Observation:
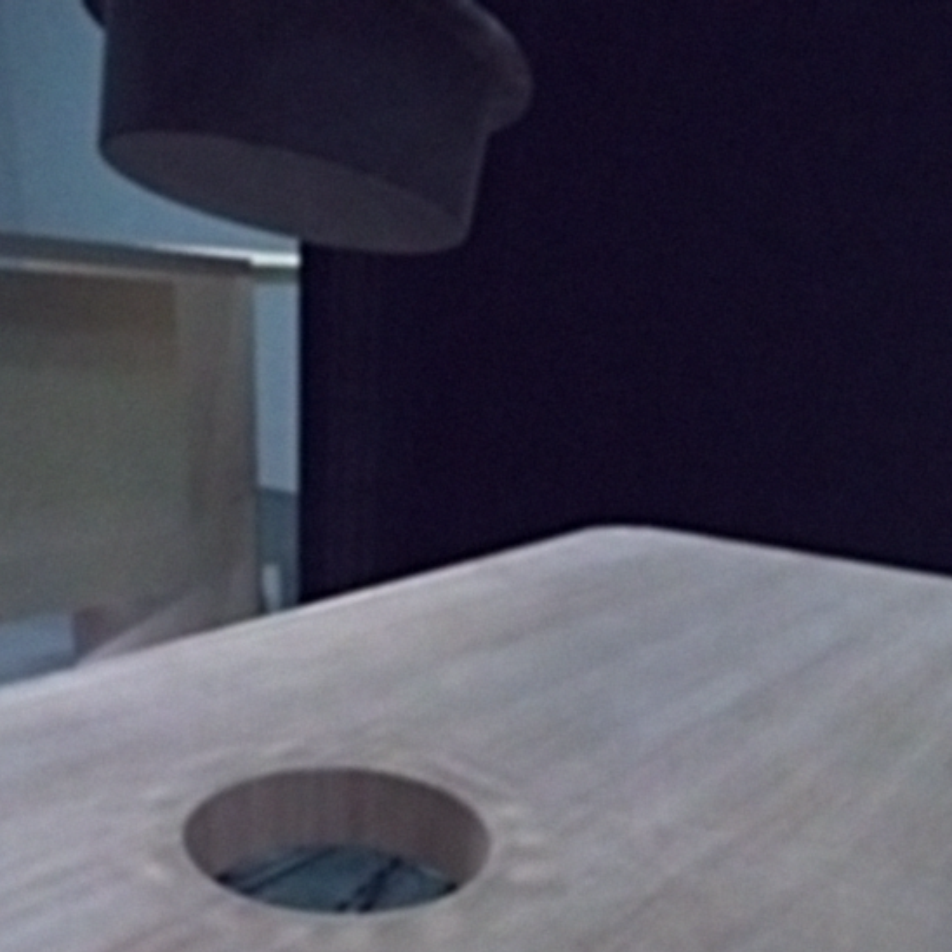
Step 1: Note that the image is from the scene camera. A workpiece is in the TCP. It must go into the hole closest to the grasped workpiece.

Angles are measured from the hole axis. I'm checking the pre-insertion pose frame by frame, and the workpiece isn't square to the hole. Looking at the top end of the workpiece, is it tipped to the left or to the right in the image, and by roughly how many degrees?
To the right, about 9°
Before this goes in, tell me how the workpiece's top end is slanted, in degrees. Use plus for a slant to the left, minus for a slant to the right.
-9°
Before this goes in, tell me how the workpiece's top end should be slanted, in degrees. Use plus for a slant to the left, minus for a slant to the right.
+9°
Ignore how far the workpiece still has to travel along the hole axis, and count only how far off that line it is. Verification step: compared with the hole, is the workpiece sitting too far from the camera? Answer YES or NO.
YES
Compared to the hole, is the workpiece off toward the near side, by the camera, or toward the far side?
Toward the far side, 12.3 mm.
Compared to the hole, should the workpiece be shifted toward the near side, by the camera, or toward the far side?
Toward the near side, 12.3 mm.
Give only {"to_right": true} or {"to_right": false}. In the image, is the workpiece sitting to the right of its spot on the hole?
{"to_right": false}
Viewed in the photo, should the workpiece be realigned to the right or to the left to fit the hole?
Right
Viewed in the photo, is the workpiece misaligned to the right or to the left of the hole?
Left
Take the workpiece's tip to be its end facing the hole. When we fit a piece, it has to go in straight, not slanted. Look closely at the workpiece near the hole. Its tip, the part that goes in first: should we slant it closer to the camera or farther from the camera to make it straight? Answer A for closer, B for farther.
B
